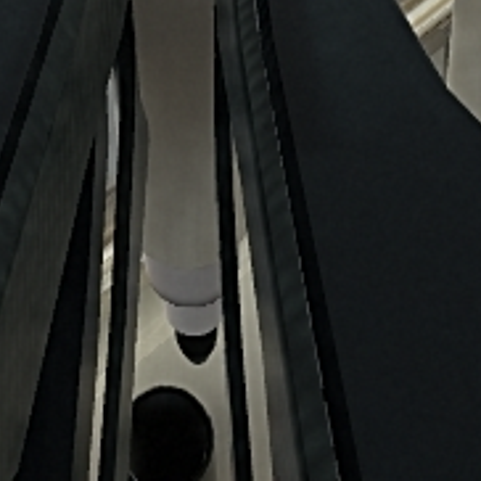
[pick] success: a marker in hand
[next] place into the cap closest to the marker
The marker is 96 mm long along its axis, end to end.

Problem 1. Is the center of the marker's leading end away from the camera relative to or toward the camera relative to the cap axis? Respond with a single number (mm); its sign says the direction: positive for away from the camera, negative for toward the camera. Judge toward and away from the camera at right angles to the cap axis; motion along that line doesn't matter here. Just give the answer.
-5.2
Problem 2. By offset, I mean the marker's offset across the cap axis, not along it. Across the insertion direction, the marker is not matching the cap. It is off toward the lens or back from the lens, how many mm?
Toward the lens, 5.2 mm.
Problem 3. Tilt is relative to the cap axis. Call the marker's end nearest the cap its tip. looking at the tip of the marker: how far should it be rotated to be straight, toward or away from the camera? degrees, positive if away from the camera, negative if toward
+9.6°
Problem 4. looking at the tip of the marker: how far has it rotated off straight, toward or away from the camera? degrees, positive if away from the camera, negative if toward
-9.6°
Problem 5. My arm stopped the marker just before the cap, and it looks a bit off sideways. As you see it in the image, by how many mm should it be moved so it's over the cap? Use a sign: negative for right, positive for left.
+4.1 mm
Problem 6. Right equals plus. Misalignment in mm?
4.1 mm
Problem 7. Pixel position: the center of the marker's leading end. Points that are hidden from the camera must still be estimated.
(198, 357)
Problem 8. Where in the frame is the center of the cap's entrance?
(164, 439)
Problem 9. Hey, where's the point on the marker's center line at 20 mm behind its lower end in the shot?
(189, 211)
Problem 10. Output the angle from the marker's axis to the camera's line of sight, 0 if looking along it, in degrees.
31.1
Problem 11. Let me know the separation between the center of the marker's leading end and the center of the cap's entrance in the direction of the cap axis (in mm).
31.6
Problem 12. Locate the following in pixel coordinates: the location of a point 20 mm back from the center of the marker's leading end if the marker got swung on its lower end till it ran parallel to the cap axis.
(189, 251)
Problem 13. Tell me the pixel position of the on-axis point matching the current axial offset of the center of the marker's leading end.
(147, 303)
